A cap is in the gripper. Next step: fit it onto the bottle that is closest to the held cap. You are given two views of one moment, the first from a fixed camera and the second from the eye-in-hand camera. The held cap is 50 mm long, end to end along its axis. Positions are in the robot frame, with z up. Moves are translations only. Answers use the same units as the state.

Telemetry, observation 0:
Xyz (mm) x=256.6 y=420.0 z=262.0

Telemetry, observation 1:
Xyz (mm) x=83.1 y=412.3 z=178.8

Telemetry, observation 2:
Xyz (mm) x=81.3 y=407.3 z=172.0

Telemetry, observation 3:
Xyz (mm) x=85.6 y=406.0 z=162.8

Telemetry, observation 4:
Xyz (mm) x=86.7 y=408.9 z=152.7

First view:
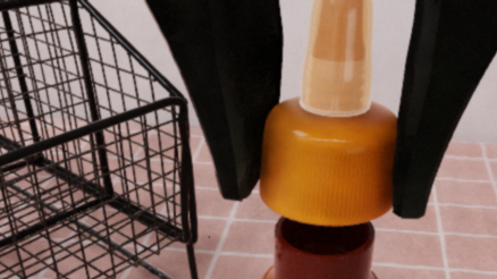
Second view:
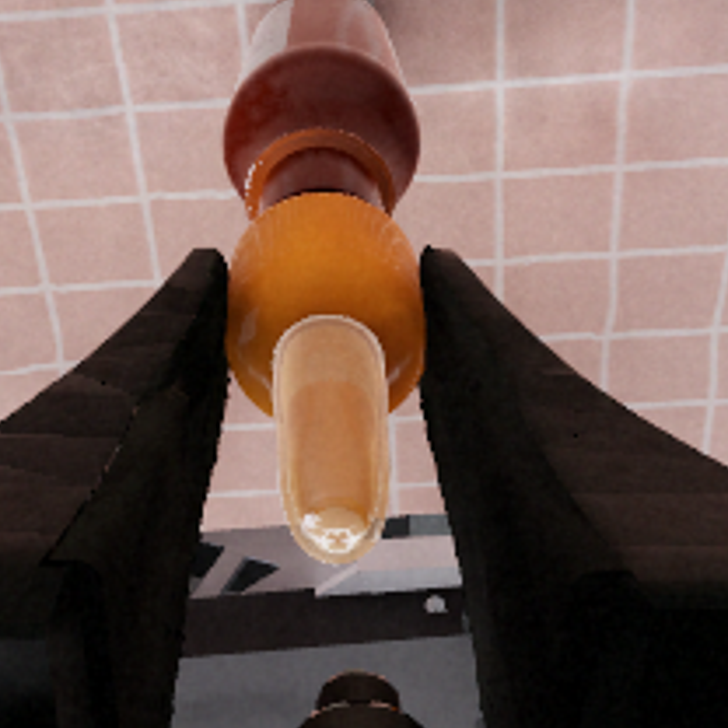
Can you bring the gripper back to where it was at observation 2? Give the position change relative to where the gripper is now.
x=-5.4 y=-1.6 z=19.3
